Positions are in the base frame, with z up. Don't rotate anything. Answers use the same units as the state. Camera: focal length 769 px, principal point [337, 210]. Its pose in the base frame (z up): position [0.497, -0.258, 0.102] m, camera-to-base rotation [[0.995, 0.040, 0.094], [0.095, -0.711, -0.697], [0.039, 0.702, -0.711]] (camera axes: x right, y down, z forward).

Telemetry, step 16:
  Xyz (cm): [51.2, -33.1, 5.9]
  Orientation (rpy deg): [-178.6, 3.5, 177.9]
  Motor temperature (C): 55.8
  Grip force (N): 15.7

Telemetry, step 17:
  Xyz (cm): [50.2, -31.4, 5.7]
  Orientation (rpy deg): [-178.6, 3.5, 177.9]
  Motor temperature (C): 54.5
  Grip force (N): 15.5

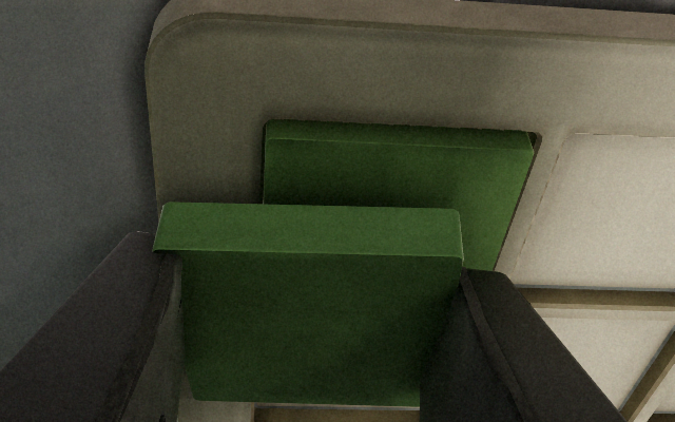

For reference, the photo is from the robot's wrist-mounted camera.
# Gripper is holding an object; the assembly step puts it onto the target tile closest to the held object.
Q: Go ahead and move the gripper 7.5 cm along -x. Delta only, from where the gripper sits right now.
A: [-7.5, 0.0, 0.0]
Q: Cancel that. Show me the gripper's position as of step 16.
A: [51.2, -33.1, 5.9]
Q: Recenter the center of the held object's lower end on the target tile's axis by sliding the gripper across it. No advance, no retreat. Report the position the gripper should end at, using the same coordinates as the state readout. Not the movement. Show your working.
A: Now at [50.2, -31.4, 5.7]
Move by [0.7, 0.1, 0.0]
x: 50.2 + 0.7 = 50.9
y: -31.4 + 0.1 = -31.3
z: 5.7 + 0.0 = 5.7
Final answer: [50.9, -31.3, 5.7]
